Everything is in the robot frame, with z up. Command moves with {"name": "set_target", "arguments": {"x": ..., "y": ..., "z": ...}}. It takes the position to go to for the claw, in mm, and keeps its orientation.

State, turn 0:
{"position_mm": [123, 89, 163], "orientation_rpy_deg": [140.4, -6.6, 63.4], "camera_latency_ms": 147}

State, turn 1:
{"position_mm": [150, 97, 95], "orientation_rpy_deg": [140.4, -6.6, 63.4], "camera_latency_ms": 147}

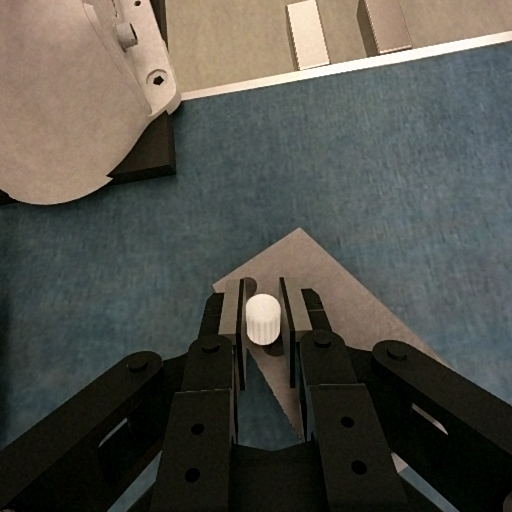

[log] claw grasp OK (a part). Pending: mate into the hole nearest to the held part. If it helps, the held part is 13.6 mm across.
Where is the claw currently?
[150, 97, 95]
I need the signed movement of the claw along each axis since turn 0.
[27, 8, -68]
